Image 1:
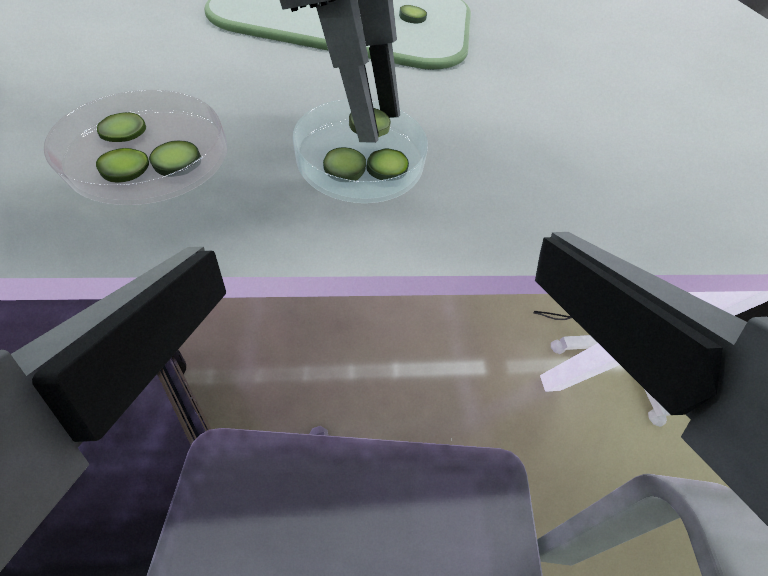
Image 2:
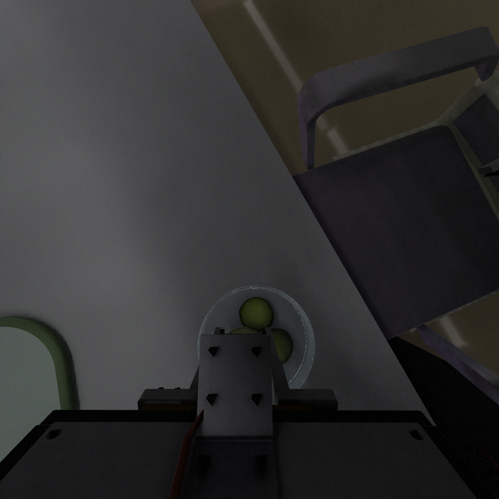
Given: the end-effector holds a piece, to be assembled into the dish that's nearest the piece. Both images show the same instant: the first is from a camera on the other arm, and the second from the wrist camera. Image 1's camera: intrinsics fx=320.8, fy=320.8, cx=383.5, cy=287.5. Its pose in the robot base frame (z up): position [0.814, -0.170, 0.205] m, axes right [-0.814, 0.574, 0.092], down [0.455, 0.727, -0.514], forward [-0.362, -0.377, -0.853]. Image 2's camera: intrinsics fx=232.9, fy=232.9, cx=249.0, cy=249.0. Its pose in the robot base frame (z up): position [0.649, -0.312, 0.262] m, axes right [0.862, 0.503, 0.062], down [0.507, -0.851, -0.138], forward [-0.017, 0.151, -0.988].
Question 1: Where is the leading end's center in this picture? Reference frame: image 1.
[370, 125]
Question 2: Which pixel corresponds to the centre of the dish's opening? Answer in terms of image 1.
[361, 136]
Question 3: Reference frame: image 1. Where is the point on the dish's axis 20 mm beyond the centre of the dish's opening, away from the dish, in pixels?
[362, 108]
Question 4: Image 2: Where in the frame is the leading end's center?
[243, 345]
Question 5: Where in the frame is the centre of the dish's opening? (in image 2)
[257, 345]
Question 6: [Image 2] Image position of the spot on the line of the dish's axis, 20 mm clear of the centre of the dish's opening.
[259, 352]
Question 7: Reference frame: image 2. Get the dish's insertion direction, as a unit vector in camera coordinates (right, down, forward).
[-0.06, 0.14, 0.99]
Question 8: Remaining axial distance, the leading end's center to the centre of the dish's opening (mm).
2.3 mm
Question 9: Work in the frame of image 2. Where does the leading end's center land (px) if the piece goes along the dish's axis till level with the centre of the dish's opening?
[243, 344]
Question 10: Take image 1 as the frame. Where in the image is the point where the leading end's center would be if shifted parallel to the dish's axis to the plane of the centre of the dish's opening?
[370, 128]
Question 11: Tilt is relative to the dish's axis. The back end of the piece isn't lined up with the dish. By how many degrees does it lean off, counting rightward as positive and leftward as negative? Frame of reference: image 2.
-4°
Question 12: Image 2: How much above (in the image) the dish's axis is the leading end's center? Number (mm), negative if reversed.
+1.1
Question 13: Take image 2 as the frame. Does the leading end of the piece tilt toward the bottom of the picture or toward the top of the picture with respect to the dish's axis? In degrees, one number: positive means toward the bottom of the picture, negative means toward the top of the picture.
+1
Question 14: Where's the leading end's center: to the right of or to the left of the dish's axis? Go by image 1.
right
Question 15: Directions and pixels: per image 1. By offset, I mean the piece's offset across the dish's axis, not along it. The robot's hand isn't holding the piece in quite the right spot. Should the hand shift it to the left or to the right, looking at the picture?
It should shift it to the left.
